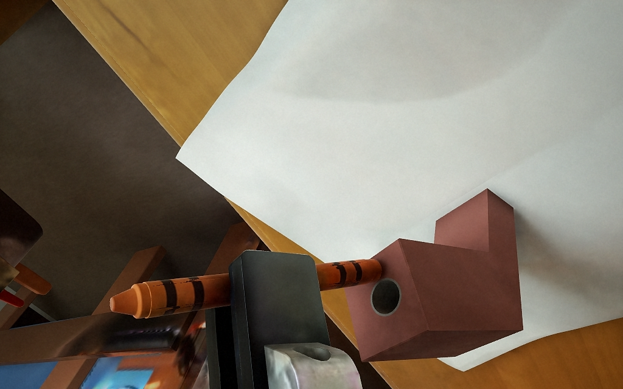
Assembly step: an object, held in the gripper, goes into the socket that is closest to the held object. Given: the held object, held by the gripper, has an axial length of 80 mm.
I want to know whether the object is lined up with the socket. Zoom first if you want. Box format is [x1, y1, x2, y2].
[300, 200, 430, 330]
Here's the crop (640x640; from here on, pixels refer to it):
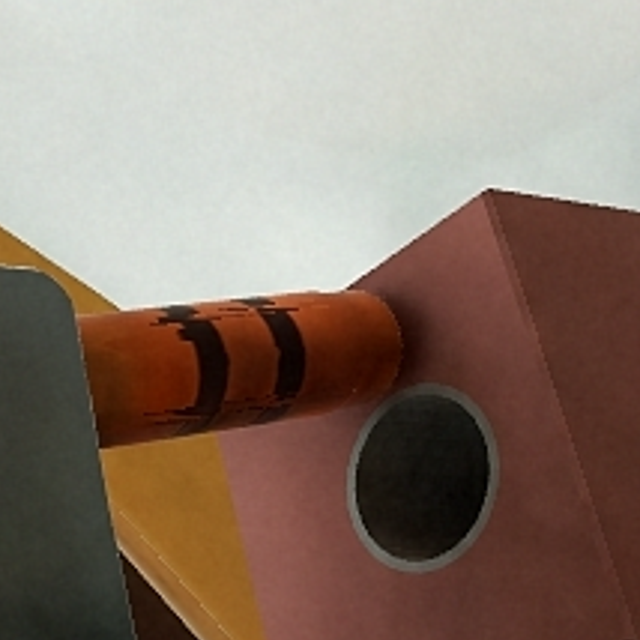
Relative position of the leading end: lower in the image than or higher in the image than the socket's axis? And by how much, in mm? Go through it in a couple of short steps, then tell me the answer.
Leading end at (357, 347), socket at (419, 477)
Gap along the axis ≈ 1.1 mm
Pushed straight in, it lands at (370, 348)
Its miss has a component of 124.7 px toward the top of the picture
Scale that way ≈ 15.52 px/mm
Offset = 124.7 / 15.52 = 8.0 mm
So: 8.0 mm higher
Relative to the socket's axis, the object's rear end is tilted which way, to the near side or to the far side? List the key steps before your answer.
If it were straight, the object would be seen about 48° from end-on
It's seen about 45° from end-on
Its rear end leans 48 - 45 = 3° to the near side, so its leading end points to the far side
So: Near side
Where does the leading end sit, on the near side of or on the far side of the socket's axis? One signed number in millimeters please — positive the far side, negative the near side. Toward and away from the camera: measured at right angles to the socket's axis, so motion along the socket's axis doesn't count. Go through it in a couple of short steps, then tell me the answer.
Leading end at (357, 347), socket at (419, 477)
Gap along the axis ≈ 1.1 mm
Pushed straight in, it lands at (370, 348)
Its miss has a component of 55.3 px to the far side
Scale that way ≈ 10.61 px/mm
Offset = 55.3 / 10.61 = 5.2 mm
So: 5.2
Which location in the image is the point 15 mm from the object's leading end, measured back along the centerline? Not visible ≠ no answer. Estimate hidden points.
(189, 370)
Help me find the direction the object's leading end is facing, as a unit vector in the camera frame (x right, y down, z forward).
[0.78, 0.01, 0.62]
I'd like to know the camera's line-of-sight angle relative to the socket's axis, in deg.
46
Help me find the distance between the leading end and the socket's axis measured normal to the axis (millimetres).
9.6
